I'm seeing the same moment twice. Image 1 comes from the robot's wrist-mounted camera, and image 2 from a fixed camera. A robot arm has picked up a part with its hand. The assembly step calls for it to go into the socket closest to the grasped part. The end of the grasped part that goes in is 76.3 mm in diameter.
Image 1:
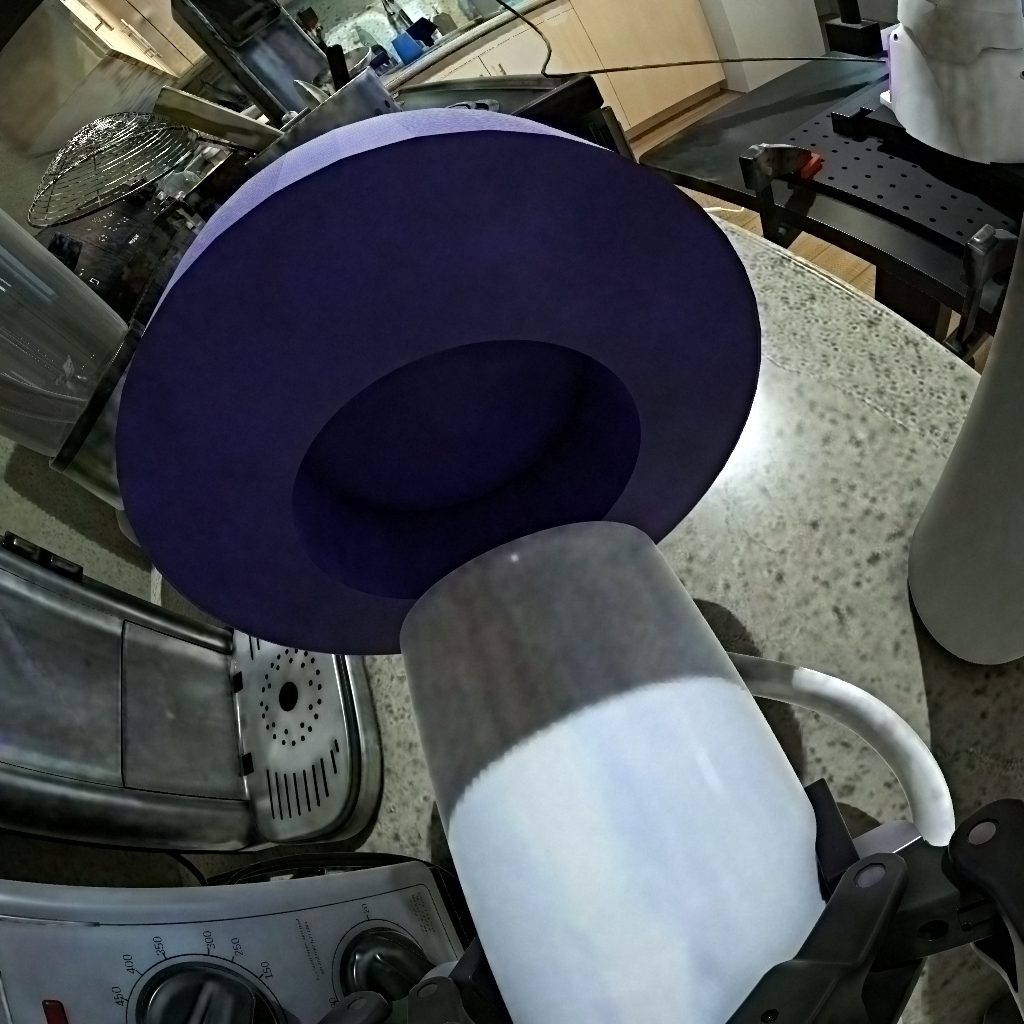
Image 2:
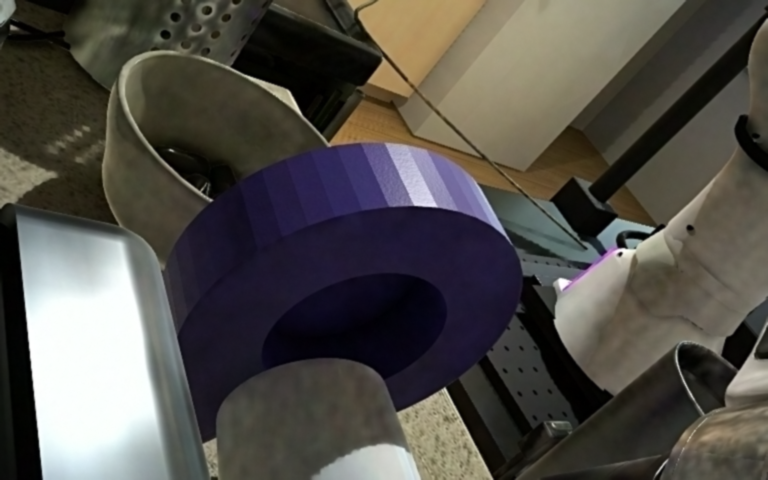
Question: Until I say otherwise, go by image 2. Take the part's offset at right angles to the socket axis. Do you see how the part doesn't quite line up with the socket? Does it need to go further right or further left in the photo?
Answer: It needs to go further right.
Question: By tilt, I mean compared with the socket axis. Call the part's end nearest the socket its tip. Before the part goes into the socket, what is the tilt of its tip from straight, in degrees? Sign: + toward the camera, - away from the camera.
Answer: +2.4°
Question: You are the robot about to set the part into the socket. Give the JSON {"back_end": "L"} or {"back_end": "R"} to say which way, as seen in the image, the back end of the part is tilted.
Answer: {"back_end": "L"}
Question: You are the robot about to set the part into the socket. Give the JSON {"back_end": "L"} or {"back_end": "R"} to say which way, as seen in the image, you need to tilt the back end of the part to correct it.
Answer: {"back_end": "R"}
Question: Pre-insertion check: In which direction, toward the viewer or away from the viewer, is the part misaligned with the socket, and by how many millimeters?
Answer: Away from the viewer, 18.4 mm
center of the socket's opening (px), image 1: x=477, y=499
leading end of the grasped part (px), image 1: x=527, y=595
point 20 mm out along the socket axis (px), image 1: x=506, y=573
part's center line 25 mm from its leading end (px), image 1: x=562, y=680
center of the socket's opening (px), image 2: x=356, y=338
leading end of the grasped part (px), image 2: x=301, y=400
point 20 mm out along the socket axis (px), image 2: x=370, y=377
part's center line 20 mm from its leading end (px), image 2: x=310, y=443
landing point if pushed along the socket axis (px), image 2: x=296, y=383
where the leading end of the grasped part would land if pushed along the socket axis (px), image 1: x=516, y=568
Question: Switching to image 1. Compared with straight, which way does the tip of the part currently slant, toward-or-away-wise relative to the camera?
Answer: Toward the camera
